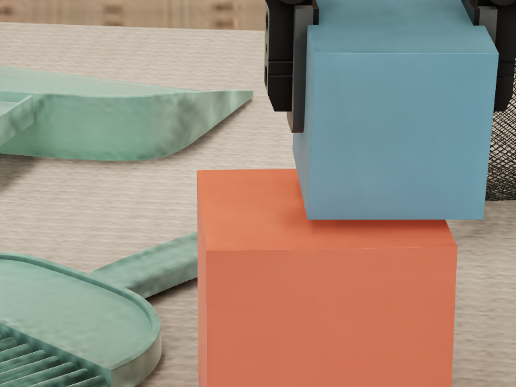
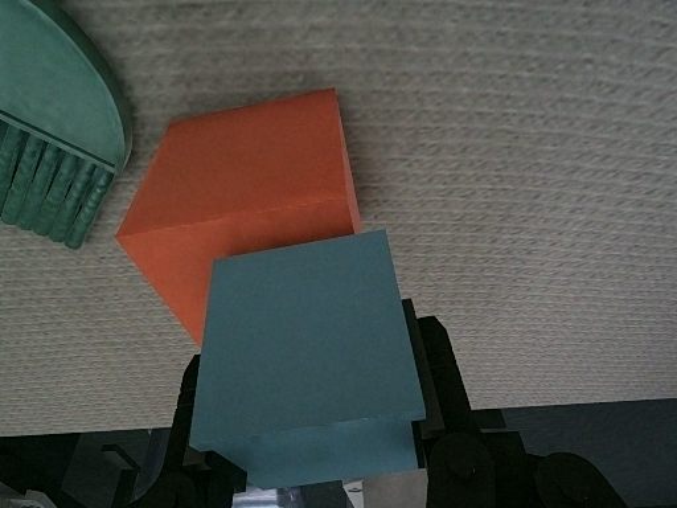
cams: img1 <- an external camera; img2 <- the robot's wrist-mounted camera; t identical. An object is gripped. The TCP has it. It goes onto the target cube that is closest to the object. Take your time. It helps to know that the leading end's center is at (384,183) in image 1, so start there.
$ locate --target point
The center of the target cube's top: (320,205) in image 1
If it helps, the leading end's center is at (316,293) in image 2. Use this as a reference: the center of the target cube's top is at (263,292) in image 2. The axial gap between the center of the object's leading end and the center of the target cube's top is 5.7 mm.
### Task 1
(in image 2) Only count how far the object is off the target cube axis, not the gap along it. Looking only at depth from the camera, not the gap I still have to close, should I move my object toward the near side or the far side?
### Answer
Toward the far side.
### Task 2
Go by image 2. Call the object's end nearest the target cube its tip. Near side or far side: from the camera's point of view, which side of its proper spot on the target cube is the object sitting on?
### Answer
Near side
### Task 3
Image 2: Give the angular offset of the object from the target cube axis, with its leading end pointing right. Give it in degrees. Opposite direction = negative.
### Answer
-2
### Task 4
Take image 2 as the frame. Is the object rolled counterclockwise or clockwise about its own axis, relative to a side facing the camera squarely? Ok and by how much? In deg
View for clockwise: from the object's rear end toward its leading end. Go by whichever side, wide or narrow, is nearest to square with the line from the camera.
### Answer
counterclockwise, 10 degrees
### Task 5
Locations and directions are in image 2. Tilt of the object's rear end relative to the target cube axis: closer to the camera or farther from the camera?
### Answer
farther
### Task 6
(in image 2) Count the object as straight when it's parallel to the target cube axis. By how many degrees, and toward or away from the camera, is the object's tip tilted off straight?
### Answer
5 degrees, toward the camera.
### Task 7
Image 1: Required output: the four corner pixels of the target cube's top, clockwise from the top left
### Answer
(195,169), (422,166), (458,244), (205,249)
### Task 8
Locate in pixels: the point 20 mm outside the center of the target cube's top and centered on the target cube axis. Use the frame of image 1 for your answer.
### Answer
(321,139)
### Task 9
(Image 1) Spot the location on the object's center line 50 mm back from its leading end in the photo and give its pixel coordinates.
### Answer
(394,21)
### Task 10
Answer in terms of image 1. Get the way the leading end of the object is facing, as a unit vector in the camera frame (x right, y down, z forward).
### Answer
[-0.03, 0.91, 0.41]
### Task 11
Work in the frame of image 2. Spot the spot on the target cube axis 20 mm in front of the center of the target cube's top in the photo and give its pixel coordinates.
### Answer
(259,342)
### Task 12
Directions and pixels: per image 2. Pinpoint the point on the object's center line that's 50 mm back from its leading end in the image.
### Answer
(327,457)
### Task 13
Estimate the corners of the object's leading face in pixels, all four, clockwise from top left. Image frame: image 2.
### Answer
(212,259), (385,227), (397,319), (266,341)
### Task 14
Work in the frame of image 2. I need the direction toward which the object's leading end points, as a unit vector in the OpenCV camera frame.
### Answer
[-0.09, -0.76, 0.64]
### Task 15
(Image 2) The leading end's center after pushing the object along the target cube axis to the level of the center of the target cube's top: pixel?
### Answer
(316,280)
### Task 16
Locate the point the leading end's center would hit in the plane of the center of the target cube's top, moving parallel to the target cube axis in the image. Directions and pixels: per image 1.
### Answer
(384,202)
